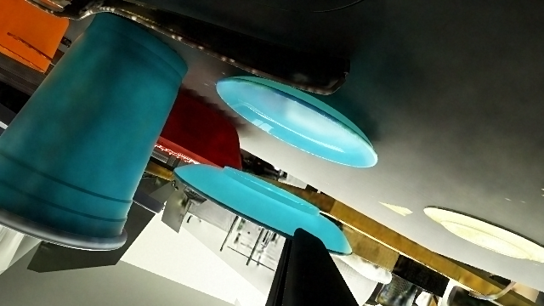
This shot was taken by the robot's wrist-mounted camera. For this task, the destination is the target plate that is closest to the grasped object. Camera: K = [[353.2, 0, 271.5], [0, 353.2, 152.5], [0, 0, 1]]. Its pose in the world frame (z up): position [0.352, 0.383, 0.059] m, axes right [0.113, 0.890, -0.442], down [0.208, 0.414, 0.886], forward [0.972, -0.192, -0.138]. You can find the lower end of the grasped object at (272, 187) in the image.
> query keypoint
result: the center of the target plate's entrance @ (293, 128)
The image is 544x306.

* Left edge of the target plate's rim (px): (219, 91)
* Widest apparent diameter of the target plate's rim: 169 px
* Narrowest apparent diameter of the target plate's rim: 40 px
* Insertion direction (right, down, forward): [0.44, -0.89, 0.14]
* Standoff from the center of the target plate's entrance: 36 mm
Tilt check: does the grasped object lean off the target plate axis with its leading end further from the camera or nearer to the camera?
Nearer
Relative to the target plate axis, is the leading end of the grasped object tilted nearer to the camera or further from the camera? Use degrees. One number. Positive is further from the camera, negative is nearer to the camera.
-6
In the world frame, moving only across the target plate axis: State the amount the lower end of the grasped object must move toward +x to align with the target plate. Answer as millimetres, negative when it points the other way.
11
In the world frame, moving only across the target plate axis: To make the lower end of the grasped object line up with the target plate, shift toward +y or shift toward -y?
-y
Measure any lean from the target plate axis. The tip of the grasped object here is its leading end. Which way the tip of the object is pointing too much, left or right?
It points too much to the left.
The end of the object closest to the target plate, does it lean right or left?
It leans left.
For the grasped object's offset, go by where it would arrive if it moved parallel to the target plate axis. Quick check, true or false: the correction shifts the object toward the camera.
False
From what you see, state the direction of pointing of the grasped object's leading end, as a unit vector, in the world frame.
[-0.11, -0.01, -0.99]
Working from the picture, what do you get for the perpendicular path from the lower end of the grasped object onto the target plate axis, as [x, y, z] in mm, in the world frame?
[11.0, -6.0, 0.0]
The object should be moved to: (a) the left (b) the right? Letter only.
a
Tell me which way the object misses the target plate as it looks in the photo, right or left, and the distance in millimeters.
Right, 4 millimeters
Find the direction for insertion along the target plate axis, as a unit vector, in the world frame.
[0.00, 0.00, -1.00]
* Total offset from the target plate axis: 13 mm
